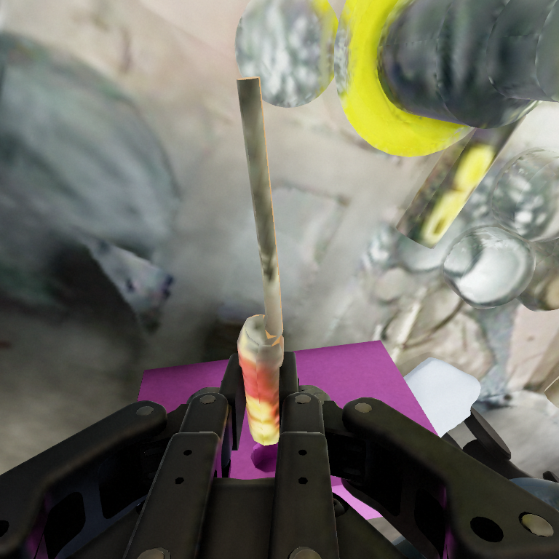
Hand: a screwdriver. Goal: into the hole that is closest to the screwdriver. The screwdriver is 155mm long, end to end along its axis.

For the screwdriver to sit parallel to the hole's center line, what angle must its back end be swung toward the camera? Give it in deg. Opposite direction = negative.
-8
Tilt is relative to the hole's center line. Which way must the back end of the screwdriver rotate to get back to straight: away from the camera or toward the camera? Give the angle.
Away from the camera, 8°
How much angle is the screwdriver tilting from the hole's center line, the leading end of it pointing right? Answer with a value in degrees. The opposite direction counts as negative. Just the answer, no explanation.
+1
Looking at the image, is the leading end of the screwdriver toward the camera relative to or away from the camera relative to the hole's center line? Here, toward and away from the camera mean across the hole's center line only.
Toward
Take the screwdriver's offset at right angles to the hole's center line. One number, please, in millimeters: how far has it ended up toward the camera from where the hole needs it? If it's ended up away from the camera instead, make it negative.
+2.1 mm
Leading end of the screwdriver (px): [267, 428]
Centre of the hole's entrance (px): [269, 454]
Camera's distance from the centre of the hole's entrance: 21.9 cm
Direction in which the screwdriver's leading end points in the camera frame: [0.04, 0.78, 0.62]
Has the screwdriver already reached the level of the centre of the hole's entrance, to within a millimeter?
No
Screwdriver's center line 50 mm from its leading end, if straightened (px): [262, 351]
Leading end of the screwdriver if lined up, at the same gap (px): [266, 424]
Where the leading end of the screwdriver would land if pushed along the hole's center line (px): [269, 458]
